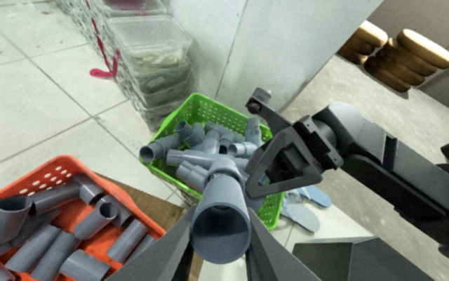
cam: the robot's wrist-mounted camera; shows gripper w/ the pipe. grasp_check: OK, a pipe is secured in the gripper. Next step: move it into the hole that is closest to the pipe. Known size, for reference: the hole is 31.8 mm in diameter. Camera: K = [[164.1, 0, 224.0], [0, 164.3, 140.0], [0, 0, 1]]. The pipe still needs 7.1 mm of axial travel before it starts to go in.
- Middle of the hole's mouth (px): [223, 189]
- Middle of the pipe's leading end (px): [223, 193]
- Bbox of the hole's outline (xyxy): [204, 170, 242, 208]
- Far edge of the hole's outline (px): [222, 208]
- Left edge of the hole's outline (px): [204, 188]
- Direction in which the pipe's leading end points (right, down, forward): [0.02, -0.01, 1.00]
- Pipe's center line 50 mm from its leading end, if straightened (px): [222, 223]
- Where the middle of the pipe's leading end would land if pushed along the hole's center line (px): [223, 191]

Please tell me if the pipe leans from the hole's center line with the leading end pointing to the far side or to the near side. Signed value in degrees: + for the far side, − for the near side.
-1
